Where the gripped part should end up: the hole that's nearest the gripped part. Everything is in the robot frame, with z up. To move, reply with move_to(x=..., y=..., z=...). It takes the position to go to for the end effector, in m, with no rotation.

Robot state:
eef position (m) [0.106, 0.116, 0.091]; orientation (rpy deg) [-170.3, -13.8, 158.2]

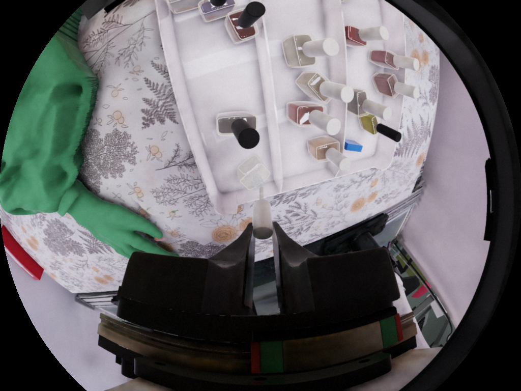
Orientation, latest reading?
[-170.3, -13.8, 158.2]
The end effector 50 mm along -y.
move_to(x=0.106, y=0.066, z=0.091)
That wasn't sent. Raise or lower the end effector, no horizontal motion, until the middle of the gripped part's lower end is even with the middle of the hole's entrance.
move_to(x=0.106, y=0.116, z=0.089)
